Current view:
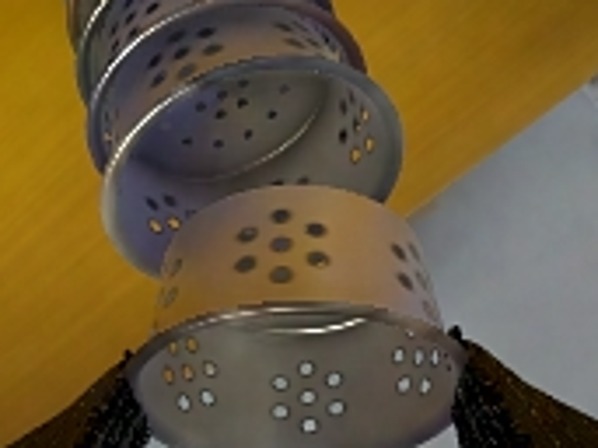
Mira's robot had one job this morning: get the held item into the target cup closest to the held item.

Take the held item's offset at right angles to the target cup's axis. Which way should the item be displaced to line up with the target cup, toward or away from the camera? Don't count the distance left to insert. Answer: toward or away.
toward
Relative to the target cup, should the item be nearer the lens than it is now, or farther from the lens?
Nearer
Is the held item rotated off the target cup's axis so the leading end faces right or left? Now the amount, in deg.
15.9° right
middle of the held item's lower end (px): [294, 265]
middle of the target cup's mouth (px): [258, 187]
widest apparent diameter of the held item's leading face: 256 px
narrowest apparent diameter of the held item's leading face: 152 px
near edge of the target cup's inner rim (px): [218, 83]
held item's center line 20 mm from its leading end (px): [296, 338]
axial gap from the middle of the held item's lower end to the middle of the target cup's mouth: 16.8 mm
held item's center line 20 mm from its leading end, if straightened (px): [321, 332]
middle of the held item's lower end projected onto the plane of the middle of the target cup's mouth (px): [274, 213]
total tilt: 15.9°
